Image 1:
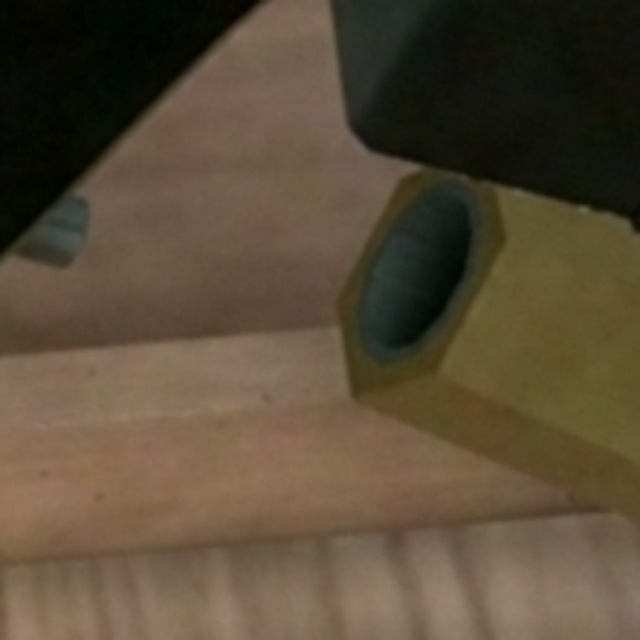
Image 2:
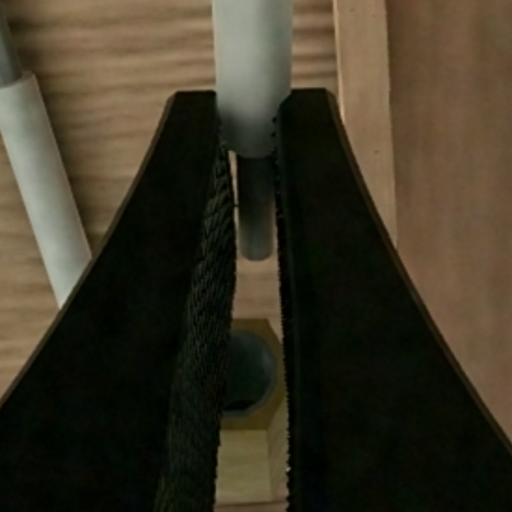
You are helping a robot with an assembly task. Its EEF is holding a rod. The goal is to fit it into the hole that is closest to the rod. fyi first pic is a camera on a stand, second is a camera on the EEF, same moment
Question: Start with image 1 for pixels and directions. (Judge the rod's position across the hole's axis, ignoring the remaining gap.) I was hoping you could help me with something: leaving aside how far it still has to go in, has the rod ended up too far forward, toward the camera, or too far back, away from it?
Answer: back
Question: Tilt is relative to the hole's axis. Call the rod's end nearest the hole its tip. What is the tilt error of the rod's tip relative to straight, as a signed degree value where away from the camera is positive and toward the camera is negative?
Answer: -6°
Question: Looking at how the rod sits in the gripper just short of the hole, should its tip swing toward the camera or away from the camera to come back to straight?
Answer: Its tip should swing 6° away from the camera.
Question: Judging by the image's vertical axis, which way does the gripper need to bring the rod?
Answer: Up
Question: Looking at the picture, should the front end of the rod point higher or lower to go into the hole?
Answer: lower
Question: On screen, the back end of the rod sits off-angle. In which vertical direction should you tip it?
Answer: Up
